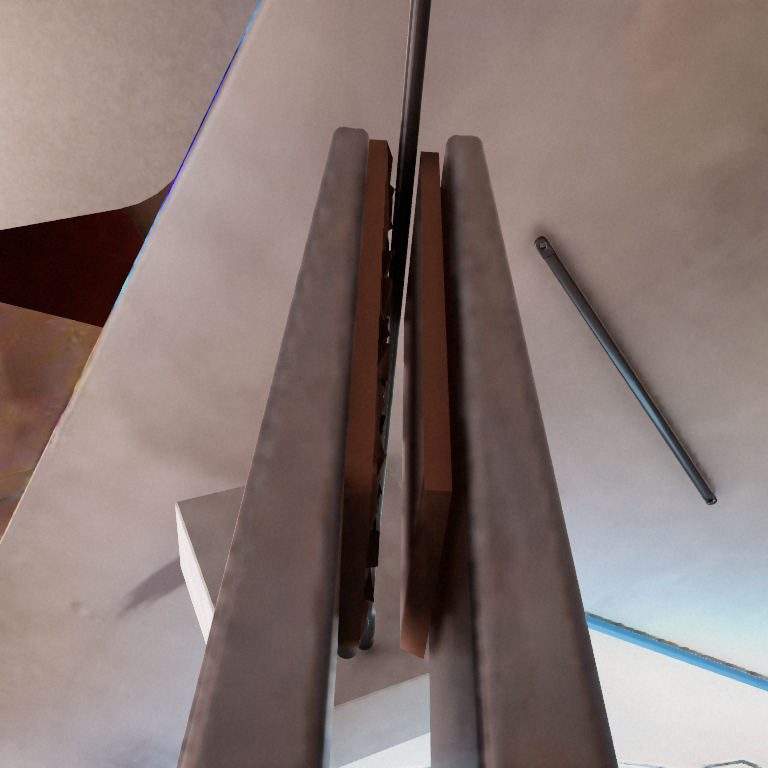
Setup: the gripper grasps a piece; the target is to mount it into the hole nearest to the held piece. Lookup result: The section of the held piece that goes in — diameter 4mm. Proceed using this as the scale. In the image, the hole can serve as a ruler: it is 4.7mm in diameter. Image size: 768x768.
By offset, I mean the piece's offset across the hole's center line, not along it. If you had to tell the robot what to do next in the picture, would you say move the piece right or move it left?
I'd say move it left.

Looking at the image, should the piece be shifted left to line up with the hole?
Yes

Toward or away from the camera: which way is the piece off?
Away from the camera

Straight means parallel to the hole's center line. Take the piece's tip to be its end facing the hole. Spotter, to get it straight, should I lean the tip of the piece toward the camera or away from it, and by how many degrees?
Toward the camera, 10°

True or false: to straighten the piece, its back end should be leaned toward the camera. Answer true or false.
false

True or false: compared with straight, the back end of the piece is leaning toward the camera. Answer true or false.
true
